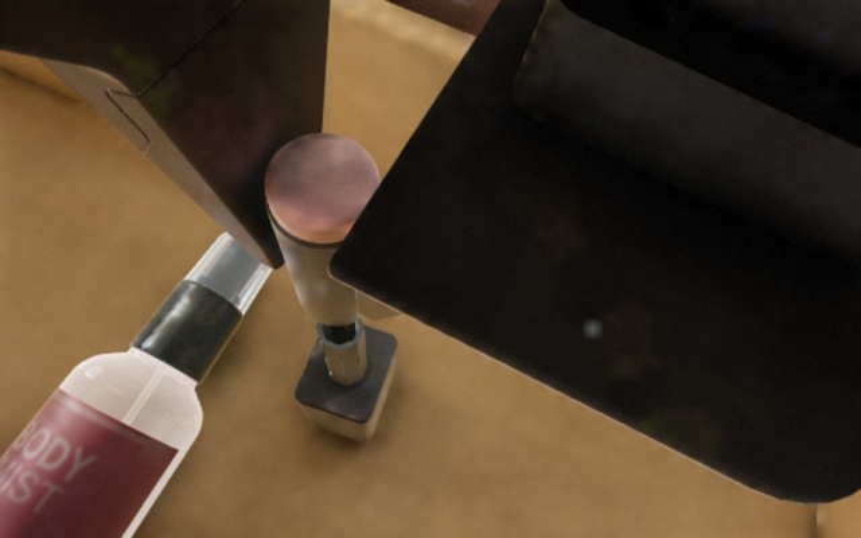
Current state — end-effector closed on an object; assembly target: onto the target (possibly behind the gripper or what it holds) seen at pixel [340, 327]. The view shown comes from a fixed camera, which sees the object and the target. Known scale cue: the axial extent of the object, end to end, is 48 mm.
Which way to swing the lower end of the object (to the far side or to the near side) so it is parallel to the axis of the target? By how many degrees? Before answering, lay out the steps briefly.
Lower end at x=338, y=287
30 mm back along its center line: x=330, y=230
If it were straight, that would be at x=326, y=213
The difference has a component of 17.0 px to the near side
At about 5.3 px/mm, that's 17.0 / 5.3 = 3.2 mm
Its rear end leans asin(3.2 / 30) = 6° that way, so its lower end points to the far side
=> Near side, 6 degrees
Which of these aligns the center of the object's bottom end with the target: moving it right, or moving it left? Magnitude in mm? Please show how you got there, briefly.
Lower end at x=338, y=287, target at x=340, y=327
Gap along the axis ≈ 31.6 mm
Pushed straight on, it lands at x=345, y=334
Its miss has a component of 4.2 px right
Scale that way ≈ 3.79 px/mm
Offset = 4.2 / 3.79 = 1.1 mm
=> Left, 1.1 mm
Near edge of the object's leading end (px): x=344, y=325
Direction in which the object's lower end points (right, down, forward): [-0.12, 0.34, 0.93]
